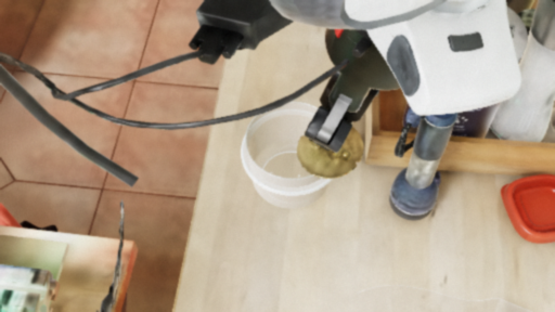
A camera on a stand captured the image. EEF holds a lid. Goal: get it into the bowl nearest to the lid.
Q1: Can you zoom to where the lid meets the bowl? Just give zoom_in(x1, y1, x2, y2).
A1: zoom_in(200, 10, 480, 290)
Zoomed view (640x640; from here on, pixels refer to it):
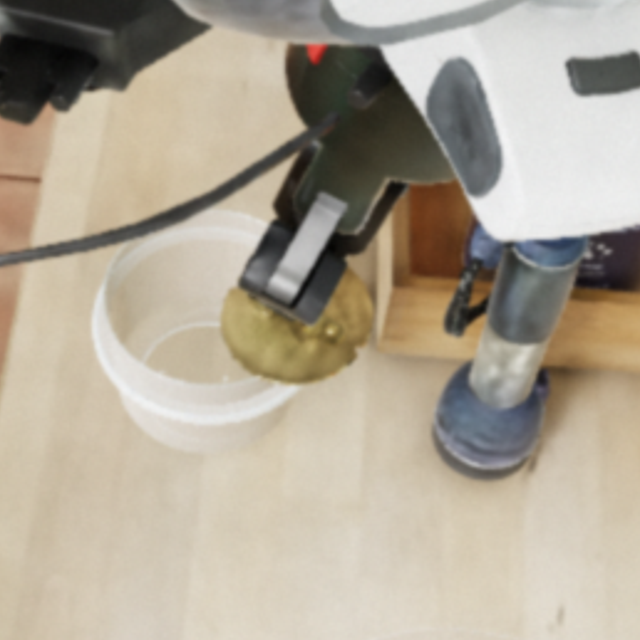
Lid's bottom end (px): (296, 318)
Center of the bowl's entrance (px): (209, 294)
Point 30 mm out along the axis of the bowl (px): (210, 250)
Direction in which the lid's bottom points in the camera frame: [0.14, 0.50, 0.86]
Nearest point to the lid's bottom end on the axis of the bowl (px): (210, 286)
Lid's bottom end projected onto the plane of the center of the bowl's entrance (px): (295, 326)
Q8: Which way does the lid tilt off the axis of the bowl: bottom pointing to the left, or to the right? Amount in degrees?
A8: Right, 8°
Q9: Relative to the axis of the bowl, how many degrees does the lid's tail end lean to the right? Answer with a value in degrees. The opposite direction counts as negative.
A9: -8
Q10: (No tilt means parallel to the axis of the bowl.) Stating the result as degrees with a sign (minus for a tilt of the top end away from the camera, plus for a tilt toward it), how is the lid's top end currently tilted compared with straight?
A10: +4°
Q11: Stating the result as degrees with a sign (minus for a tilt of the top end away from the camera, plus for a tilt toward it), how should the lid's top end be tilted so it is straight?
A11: -4°
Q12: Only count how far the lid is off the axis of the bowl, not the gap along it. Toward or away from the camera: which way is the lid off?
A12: Toward the camera
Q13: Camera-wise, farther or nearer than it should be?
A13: Nearer
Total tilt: 8°
